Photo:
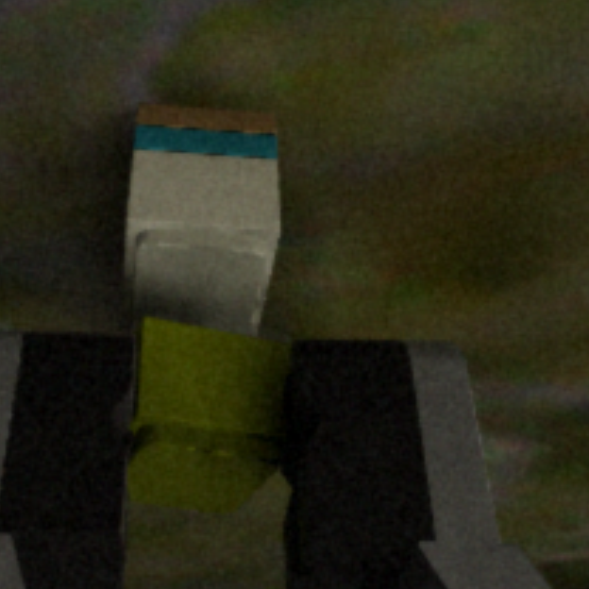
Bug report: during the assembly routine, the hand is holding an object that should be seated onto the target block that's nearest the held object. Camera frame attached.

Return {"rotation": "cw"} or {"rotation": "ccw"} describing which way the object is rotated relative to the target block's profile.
{"rotation": "cw"}
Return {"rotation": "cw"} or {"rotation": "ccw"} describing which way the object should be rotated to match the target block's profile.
{"rotation": "ccw"}
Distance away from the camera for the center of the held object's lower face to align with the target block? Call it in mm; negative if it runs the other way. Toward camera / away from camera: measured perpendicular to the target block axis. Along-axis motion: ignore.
0
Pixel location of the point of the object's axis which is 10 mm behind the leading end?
(191, 465)
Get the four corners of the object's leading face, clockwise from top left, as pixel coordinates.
(143, 314), (294, 343), (237, 410), (98, 386)
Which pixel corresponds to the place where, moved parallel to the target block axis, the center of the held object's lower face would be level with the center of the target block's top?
(195, 306)
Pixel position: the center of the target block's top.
(193, 307)
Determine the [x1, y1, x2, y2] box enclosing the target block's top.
[126, 242, 269, 363]
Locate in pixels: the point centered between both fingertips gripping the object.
(212, 350)
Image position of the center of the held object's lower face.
(193, 365)
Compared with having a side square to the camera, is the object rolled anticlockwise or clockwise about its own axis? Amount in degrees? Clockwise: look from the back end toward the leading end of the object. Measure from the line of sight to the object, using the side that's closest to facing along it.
19° clockwise
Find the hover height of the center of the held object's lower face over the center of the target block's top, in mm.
7
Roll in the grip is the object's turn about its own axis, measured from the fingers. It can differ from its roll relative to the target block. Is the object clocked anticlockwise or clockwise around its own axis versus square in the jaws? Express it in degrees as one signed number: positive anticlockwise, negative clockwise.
-17
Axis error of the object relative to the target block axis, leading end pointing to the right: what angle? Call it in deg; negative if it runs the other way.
-1
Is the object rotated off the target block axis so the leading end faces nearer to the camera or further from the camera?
nearer
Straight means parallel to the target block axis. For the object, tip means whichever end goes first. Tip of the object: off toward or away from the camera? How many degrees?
Toward, 2°
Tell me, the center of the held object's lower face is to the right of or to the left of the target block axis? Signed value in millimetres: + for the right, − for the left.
0
